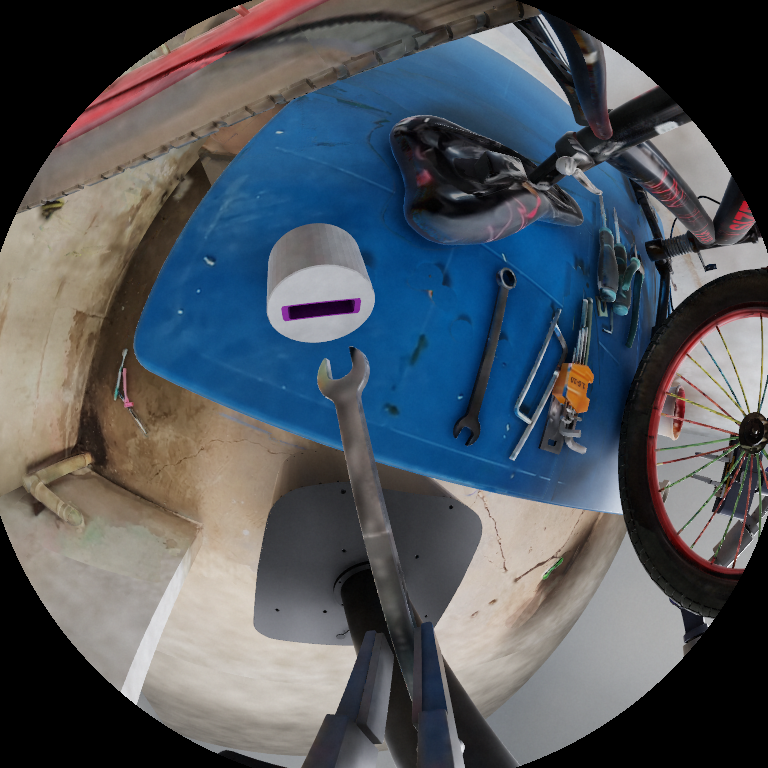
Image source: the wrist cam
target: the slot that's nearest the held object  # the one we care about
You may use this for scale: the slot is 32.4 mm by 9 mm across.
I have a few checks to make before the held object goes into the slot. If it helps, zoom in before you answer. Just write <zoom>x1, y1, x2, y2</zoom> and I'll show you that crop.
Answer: <zoom>190, 210, 500, 520</zoom>
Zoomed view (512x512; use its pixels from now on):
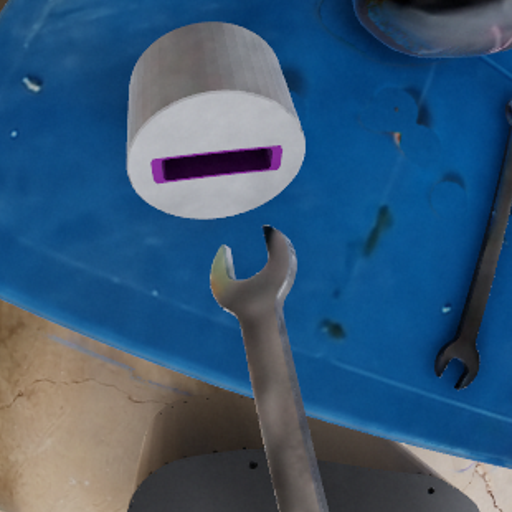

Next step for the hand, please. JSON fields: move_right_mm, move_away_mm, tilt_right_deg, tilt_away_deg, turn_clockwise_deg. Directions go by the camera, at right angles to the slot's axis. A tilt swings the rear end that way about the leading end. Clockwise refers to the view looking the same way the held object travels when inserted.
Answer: {"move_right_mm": -4.4, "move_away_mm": -20.5, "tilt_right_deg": 1, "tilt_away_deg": -1, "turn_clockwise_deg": 33}
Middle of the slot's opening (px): (217, 164)
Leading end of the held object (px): (245, 236)
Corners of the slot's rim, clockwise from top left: (160, 160), (273, 147), (270, 168), (163, 181)
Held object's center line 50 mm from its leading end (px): (276, 393)
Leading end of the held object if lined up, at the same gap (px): (223, 198)
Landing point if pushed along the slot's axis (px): (239, 204)
